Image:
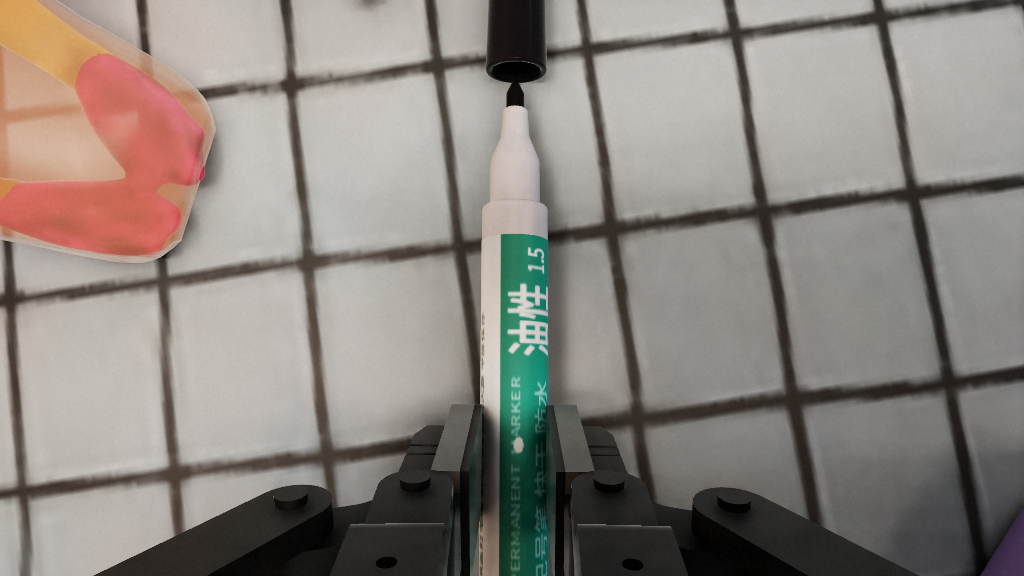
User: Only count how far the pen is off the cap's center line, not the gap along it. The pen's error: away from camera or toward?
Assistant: Toward the camera.
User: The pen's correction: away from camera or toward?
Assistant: Away from the camera.
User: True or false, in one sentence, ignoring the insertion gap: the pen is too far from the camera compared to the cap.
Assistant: False, it is not too far from the camera.
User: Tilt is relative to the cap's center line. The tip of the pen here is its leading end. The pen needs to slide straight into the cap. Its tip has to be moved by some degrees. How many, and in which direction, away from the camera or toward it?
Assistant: 4 degrees, toward the camera.
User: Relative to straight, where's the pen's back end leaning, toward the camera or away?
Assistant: It's leaning toward the camera.
